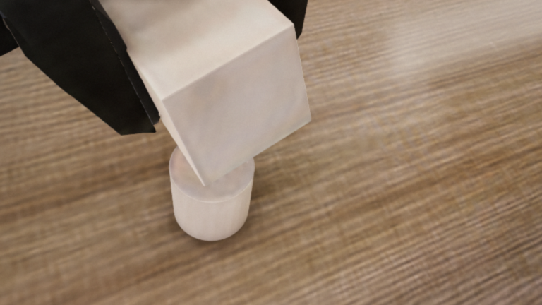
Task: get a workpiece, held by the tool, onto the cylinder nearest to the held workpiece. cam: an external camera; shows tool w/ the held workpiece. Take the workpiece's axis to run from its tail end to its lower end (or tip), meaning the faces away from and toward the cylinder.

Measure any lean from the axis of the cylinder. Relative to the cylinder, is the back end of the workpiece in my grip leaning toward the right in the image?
No
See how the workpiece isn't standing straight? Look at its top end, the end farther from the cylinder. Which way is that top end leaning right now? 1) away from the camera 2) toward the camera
1
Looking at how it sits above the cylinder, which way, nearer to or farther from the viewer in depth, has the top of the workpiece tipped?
Away from the viewer
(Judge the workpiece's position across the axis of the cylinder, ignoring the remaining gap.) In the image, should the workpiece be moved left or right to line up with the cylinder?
Right
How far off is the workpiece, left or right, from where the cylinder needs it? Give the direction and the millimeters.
3 mm left
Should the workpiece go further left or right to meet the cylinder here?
right
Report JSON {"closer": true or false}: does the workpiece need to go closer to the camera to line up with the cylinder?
{"closer": false}
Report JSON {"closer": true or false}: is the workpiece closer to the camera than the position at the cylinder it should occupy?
{"closer": true}
